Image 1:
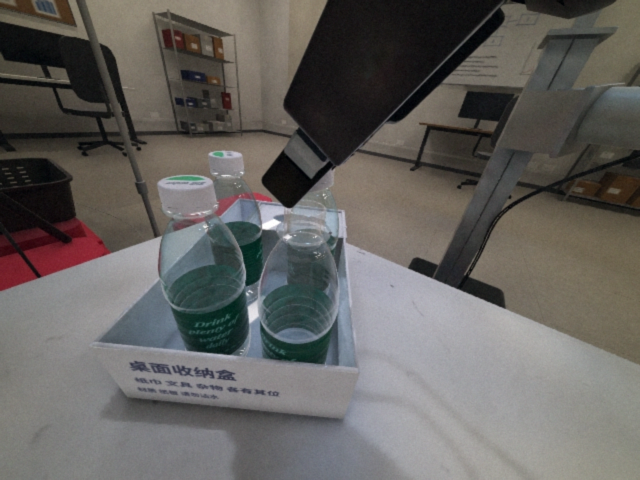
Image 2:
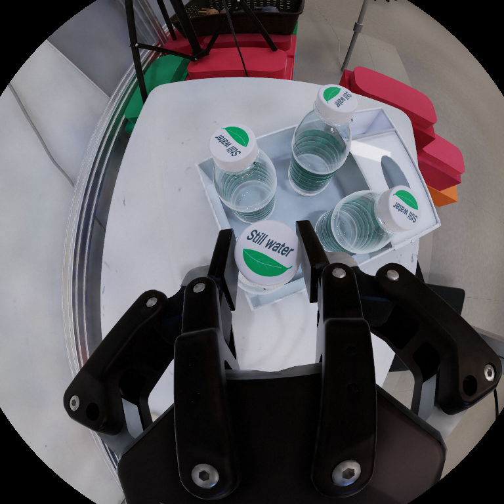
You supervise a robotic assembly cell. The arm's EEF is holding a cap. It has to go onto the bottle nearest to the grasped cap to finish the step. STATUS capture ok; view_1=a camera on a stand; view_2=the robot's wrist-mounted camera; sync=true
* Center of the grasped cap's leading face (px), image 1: (306, 185)
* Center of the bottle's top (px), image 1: (305, 207)
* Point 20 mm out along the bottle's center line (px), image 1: (308, 173)
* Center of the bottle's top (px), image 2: (254, 265)
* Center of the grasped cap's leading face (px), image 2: (269, 257)
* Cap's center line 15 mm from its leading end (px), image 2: (267, 251)
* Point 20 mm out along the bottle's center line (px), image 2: (251, 267)
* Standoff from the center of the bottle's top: 10.2 mm
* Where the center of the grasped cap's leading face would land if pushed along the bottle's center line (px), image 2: (269, 257)
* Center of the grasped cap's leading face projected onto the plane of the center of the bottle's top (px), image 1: (305, 201)
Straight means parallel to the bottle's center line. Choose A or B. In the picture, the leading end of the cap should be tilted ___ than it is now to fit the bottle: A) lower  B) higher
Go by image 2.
B
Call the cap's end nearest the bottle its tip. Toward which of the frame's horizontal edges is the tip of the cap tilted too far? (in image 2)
Toward the bottom edge
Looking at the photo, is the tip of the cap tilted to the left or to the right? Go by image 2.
To the right.
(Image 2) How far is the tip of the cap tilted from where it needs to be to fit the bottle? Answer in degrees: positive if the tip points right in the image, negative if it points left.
+2°
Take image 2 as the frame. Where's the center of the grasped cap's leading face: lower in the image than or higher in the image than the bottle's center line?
Higher
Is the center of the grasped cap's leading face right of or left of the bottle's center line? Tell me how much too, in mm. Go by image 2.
Right, 8.4 mm
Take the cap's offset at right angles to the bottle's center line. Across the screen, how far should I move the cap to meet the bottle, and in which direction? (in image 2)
8.4 mm to the left
